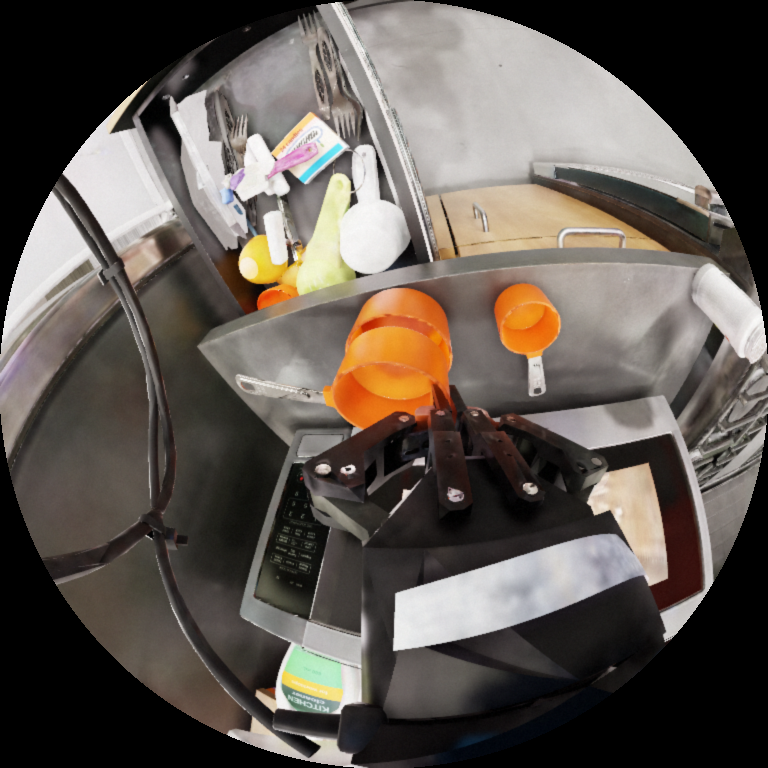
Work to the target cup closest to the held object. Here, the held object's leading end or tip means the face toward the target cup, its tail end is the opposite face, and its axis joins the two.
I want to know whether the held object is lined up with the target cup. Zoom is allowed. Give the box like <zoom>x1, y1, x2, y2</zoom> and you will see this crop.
<zoom>320, 220, 540, 440</zoom>
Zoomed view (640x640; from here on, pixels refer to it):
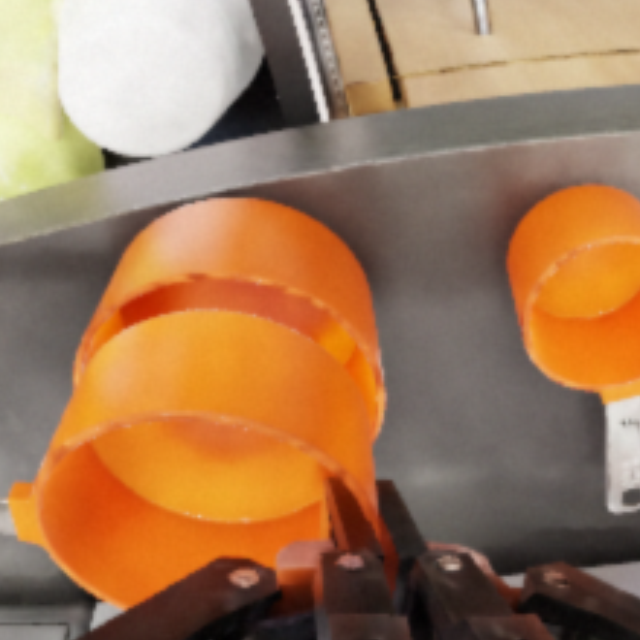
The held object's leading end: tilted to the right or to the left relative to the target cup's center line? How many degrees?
0°
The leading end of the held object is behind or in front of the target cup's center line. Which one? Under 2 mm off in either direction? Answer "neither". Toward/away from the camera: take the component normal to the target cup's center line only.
in front
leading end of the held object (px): (220,427)
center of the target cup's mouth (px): (226,405)
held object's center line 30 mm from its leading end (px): (204,526)
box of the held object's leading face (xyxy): [77, 306, 368, 520]
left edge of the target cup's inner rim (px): (79,383)
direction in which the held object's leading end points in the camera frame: [0.14, -0.74, 0.66]
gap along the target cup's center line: 28 mm
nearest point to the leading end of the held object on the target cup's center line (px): (215,480)
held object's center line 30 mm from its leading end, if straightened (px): (204,526)
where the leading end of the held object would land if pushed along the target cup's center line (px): (232,352)
